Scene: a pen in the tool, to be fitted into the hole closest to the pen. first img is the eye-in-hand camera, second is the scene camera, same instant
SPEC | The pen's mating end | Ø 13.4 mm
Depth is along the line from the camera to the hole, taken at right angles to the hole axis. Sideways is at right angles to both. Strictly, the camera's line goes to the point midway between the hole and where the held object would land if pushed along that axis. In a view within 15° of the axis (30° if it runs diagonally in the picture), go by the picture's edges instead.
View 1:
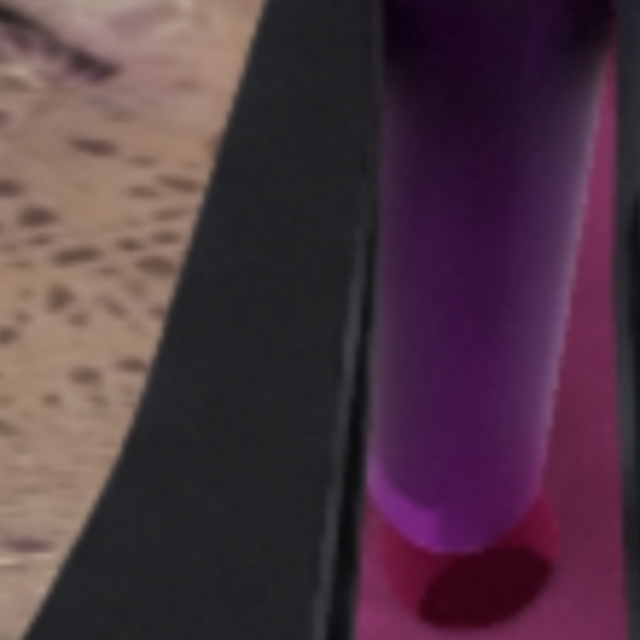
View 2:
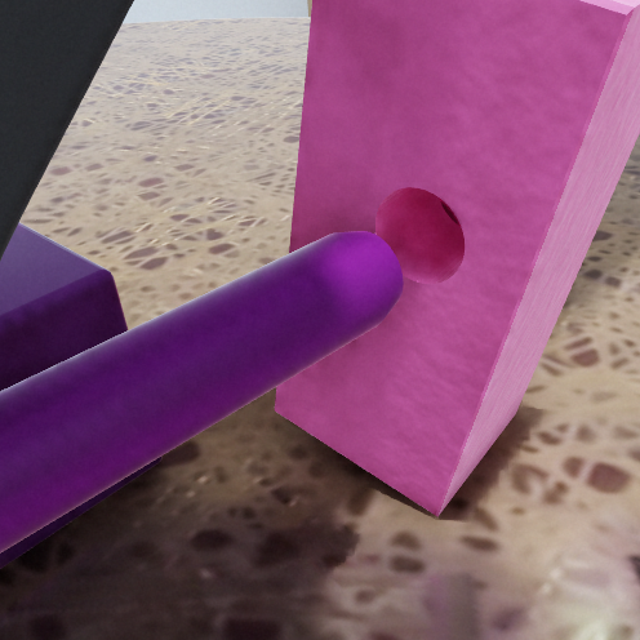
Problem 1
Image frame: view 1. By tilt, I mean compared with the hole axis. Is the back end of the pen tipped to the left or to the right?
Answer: right
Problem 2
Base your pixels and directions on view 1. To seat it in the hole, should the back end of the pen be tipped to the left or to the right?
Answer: left
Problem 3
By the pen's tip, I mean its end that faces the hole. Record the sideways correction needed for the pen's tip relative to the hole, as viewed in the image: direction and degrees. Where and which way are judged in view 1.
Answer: Right, 9°
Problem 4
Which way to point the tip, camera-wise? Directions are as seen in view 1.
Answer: Toward the camera.
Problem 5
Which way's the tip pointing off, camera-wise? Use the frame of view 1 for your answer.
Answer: Away from the camera.
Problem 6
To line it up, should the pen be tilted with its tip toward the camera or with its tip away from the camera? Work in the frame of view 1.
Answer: Tilt it 4° with its tip toward the camera.
